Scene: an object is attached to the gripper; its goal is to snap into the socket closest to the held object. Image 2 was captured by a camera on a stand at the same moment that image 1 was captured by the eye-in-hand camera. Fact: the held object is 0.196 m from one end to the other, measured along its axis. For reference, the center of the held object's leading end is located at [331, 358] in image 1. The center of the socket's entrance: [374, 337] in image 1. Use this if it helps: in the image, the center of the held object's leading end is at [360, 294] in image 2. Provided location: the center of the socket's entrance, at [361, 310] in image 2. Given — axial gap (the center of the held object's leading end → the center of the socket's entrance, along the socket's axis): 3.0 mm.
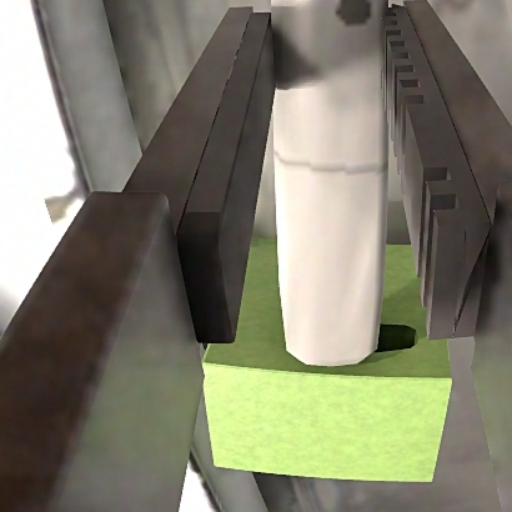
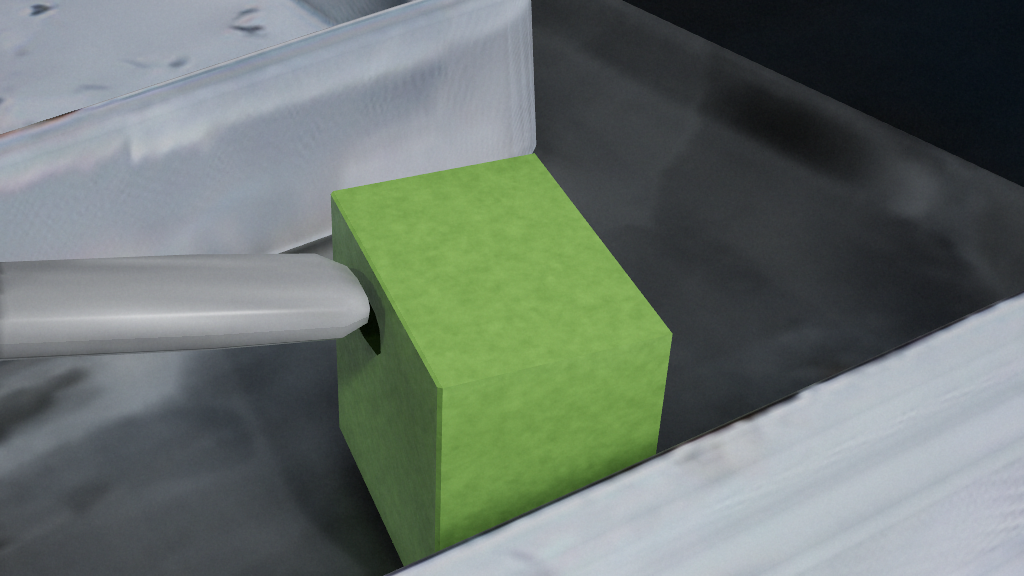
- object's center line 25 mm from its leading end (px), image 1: [332, 285]
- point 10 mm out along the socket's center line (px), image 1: [377, 305]
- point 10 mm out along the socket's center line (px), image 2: [306, 322]
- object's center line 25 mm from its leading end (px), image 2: [212, 300]
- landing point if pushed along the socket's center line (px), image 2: [377, 290]
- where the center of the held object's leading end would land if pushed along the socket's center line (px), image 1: [331, 367]

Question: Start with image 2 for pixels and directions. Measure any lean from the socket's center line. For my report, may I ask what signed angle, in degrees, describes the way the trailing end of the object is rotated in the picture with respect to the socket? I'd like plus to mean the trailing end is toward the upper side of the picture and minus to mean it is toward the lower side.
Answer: +9.0°

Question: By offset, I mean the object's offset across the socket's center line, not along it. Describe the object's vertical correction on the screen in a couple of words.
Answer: Move it down

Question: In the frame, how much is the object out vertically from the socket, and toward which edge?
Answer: 3 mm, toward the top edge

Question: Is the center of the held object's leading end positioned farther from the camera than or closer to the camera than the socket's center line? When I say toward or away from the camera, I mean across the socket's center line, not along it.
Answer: closer

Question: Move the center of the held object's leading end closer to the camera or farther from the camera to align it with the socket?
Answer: farther

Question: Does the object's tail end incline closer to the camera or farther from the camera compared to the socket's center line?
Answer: closer

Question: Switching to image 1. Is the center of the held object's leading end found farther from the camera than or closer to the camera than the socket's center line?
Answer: closer

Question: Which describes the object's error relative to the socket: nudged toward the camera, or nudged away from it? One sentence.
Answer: It's nudged toward the camera.
